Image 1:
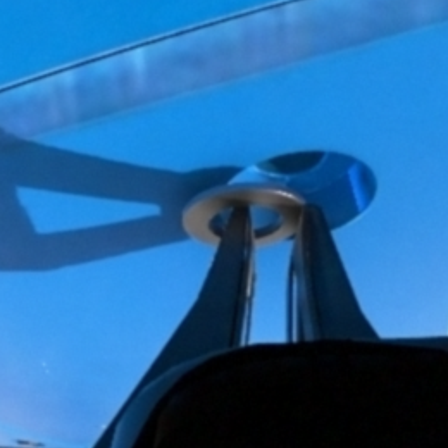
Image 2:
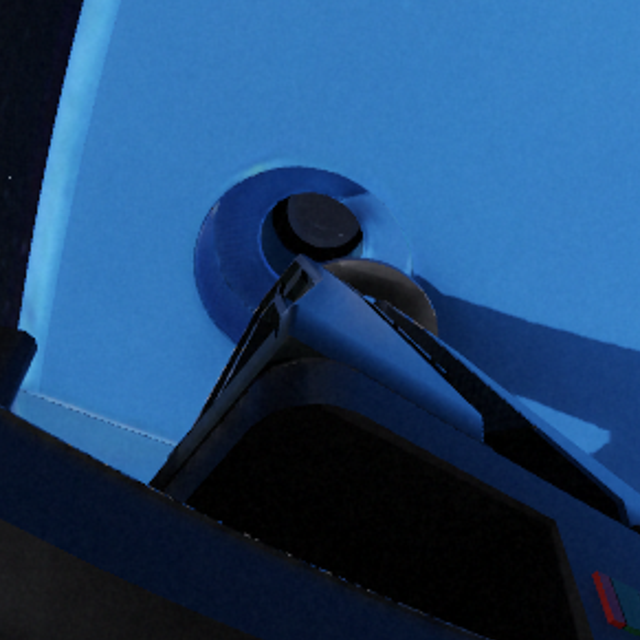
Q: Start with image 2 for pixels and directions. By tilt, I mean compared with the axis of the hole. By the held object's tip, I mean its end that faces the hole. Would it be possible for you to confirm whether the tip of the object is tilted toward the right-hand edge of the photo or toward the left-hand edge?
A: It is tilted toward the left-hand edge.
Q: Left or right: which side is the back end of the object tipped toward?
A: Right
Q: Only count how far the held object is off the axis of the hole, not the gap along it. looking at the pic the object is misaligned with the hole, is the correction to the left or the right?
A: to the left
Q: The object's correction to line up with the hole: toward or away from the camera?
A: Toward
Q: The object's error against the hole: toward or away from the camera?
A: Away
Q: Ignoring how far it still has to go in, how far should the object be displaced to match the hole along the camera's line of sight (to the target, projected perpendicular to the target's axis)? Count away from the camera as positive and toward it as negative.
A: -7.6 mm
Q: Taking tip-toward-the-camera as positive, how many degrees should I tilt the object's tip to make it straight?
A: 3 degrees
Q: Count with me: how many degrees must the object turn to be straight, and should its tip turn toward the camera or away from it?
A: 3 degrees, toward the camera.
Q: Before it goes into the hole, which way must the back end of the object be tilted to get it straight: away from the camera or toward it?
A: The back end must be tilted 3° away from the camera.
